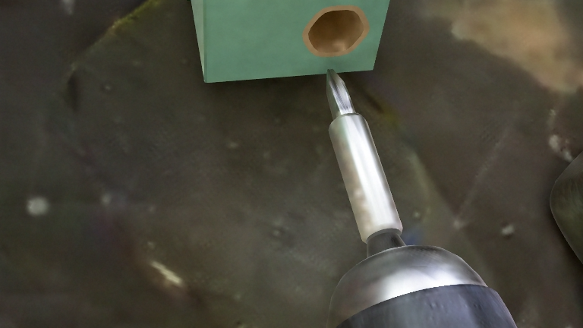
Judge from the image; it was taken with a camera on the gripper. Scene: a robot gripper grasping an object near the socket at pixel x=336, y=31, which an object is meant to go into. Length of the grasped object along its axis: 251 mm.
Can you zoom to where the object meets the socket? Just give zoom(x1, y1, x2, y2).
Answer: zoom(250, 0, 440, 190)
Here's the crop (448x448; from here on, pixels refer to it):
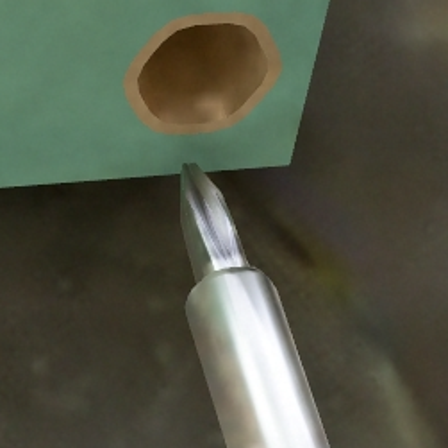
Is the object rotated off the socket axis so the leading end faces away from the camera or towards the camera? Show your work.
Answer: If it were straight, the object would be seen about 47° from end-on
It's seen about 50° from end-on
Its back end leans 50 - 47 = 3° away from the camera, so its leading end points towards the camera
Answer: towards
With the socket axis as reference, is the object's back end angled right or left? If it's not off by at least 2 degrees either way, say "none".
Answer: none
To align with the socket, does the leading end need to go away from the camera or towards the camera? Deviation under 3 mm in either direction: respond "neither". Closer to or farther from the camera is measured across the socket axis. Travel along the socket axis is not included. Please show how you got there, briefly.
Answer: Leading end at [186, 164], socket at [203, 75]
Gap along the axis ≈ 2.3 mm
Pushed straight in, it lands at [182, 149]
Its miss has a component of 63.5 px away from the camera
Scale that way ≈ 6.63 px/mm
Offset = 63.5 / 6.63 = 9.6 mm
Answer: towards
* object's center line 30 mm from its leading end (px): [260, 387]
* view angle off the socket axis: 44 degrees
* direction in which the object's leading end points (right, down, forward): [-0.21, -0.81, 0.55]
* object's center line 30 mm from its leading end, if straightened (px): [255, 379]
